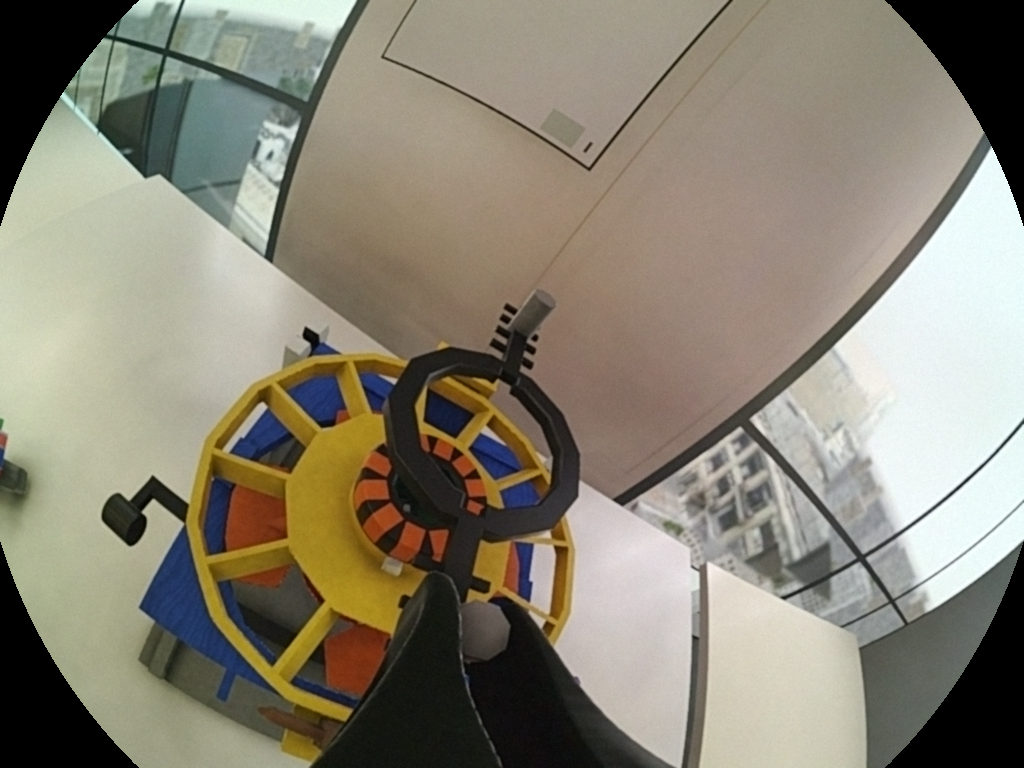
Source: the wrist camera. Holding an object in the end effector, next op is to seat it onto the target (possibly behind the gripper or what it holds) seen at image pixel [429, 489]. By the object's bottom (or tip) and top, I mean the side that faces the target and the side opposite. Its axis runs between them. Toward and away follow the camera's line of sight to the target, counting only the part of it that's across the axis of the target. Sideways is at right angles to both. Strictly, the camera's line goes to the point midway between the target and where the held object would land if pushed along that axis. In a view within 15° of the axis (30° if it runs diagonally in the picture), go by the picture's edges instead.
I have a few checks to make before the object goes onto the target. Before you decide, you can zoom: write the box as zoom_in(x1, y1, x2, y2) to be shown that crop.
zoom_in(160, 218, 710, 768)
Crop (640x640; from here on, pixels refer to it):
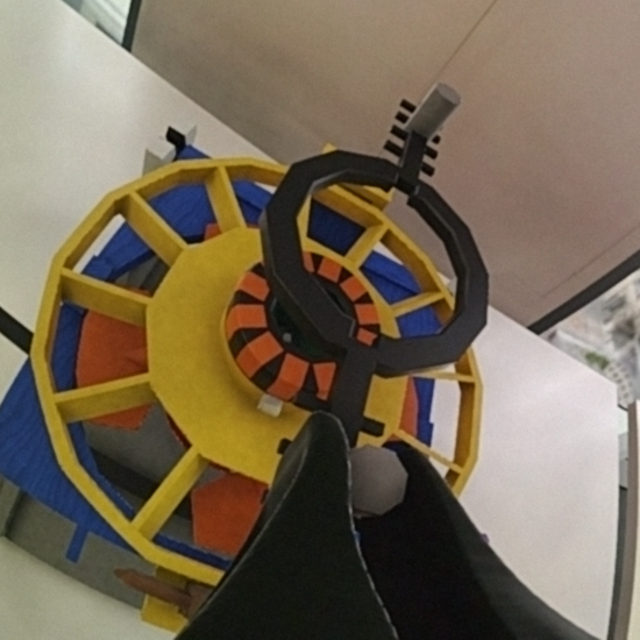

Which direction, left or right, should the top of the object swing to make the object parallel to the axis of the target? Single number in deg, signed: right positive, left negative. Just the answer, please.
0

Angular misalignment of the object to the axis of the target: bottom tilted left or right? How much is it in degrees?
0°

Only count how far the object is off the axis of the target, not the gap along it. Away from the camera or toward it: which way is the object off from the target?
away

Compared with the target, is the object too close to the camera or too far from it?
Too far

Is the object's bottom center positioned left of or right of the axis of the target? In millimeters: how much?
Right, 4 mm

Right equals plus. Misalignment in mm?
4 mm

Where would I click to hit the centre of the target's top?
[313, 315]

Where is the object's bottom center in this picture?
[379, 258]

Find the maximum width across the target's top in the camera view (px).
156 px

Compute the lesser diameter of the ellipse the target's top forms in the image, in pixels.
128 px

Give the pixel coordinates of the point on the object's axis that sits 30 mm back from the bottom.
[426, 208]

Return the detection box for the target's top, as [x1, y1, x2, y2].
[238, 249, 382, 390]

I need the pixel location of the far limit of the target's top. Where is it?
[353, 272]

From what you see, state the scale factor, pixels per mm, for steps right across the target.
2.6

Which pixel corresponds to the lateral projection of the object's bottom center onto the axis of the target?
[353, 271]

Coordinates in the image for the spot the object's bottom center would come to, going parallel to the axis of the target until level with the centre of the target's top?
[338, 302]
